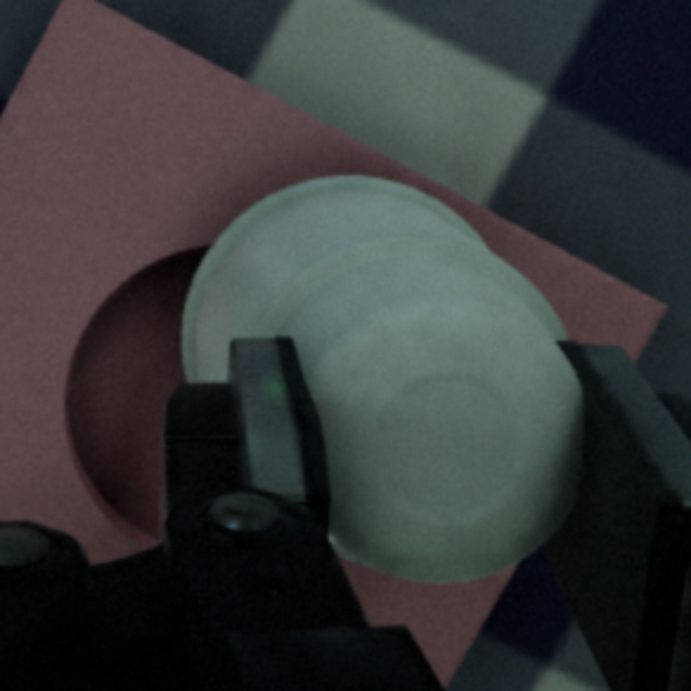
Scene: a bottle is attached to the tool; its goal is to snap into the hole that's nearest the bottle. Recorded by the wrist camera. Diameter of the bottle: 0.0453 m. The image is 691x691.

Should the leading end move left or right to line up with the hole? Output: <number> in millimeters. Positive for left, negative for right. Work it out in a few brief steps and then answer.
Leading end at [344, 338], hole at [229, 409]
Gap along the axis ≈ 3.4 mm
Pushed straight in, it lands at [341, 335]
Its miss has a component of 110.5 px right
Scale that way ≈ 7.11 px/mm
Offset = 110.5 / 7.11 = 15.5 mm
Final answer: 15.5
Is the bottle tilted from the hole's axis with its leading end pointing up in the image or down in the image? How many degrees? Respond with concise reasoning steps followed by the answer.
Leading end at [344, 338]
50 mm back along its center line: [408, 406]
If it were straight, that would be at [409, 389]
The difference has a component of 17.2 px down in the image
At about 9.2 px/mm, that's 17.2 / 9.2 = 1.9 mm
Its back end leans asin(1.9 / 50) = 2° that way, so its leading end points up in the image
Final answer: Up, 2 degrees
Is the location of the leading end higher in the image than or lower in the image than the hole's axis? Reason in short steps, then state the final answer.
Leading end at [344, 338], hole at [229, 409]
Gap along the axis ≈ 3.4 mm
Pushed straight in, it lands at [341, 335]
Its miss has a component of 74.6 px up in the image
Scale that way ≈ 7.0 px/mm
Offset = 74.6 / 7.0 = 10.7 mm
Final answer: Higher
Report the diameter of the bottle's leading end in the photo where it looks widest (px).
330 px
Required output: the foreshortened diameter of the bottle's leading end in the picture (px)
319 px
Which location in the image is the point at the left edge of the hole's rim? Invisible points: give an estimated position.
[63, 407]
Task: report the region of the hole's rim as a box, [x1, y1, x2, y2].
[64, 243, 397, 572]
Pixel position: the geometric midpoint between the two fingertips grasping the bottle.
[411, 420]
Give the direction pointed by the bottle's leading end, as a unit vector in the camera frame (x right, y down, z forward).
[0.07, -0.12, 0.99]
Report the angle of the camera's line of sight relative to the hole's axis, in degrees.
10 degrees
